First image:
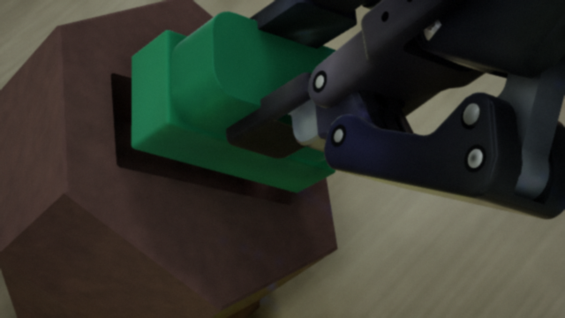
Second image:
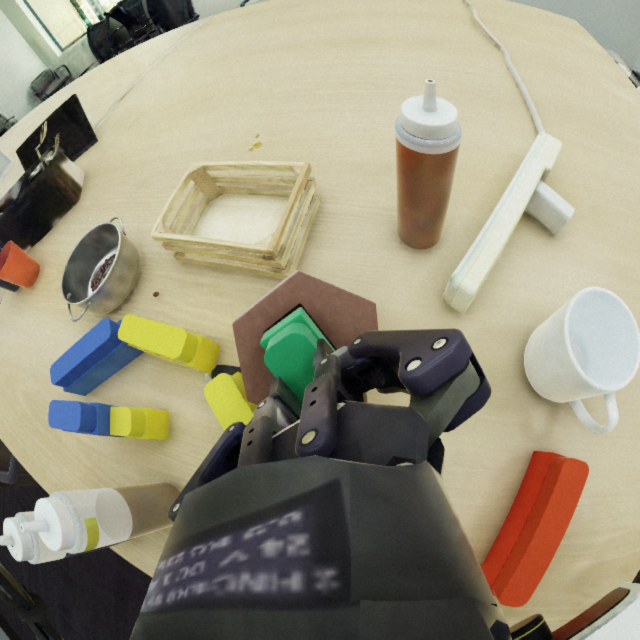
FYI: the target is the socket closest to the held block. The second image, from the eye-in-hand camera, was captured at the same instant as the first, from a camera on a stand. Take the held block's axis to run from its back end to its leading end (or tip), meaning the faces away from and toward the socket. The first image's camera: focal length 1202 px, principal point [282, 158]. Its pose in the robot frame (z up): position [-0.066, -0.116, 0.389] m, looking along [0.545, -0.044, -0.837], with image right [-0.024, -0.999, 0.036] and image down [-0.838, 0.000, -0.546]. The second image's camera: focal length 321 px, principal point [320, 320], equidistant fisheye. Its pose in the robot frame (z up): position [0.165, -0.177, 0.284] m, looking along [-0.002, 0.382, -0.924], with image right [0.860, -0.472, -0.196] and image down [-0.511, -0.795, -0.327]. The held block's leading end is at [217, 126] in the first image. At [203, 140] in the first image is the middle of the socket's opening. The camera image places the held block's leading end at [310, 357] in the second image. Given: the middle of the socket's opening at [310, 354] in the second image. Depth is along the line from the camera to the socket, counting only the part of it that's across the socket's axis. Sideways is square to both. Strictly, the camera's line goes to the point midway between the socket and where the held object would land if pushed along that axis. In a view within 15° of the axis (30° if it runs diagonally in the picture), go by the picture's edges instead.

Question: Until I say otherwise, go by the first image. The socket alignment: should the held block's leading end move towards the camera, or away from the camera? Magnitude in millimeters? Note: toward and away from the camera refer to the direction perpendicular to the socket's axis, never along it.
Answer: 0.2 mm away

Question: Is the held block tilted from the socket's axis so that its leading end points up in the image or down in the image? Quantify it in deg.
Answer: 5° up

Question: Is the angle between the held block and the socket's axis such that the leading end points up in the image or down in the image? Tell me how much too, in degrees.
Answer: 5° up

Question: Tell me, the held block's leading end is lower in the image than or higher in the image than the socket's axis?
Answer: Higher
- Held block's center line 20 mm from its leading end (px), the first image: [257, 101]
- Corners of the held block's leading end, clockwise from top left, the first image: [131, 54], [293, 107], [298, 193], [131, 148]
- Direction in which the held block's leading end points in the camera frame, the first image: [-0.62, 0.35, 0.70]
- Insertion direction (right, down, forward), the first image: [-0.59, 0.45, 0.67]
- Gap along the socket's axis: 9.1 mm
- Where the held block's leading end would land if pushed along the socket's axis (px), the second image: [309, 353]
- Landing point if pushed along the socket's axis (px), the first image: [202, 139]
